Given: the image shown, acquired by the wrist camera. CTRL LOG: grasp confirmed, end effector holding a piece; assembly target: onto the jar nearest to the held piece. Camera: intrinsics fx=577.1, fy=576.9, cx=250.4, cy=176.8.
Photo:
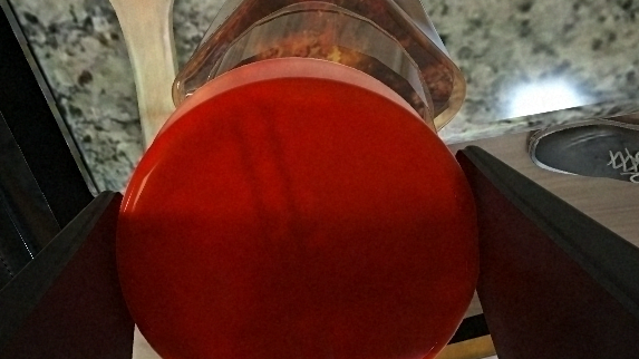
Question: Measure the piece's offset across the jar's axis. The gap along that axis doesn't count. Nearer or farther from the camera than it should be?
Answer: farther
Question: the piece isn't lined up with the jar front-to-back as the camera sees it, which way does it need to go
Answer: forward, toward the camera
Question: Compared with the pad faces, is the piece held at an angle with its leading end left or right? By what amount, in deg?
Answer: 1° left
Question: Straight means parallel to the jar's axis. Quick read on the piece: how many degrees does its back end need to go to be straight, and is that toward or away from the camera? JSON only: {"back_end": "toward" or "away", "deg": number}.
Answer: {"back_end": "away", "deg": 14}
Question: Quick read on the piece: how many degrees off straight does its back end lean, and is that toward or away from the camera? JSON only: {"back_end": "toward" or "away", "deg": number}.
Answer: {"back_end": "toward", "deg": 14}
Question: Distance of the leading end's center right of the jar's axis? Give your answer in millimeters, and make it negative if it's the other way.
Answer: -2.4
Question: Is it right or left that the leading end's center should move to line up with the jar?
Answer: Right
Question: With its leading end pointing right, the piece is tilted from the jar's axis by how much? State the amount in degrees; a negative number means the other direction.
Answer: -5
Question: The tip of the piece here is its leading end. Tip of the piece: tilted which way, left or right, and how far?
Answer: 5° to the left
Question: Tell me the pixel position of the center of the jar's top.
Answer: (309, 166)
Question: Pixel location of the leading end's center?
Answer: (291, 213)
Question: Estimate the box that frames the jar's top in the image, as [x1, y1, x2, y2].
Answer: [185, 42, 440, 264]
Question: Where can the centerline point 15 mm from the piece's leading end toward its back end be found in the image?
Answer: (294, 246)
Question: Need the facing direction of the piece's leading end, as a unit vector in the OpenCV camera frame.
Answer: [0.03, -0.30, 0.95]
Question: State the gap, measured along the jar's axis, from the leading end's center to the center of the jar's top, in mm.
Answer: 13.2
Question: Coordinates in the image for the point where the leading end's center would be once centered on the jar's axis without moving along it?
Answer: (306, 202)
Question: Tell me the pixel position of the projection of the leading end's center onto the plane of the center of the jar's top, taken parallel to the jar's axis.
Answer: (296, 176)
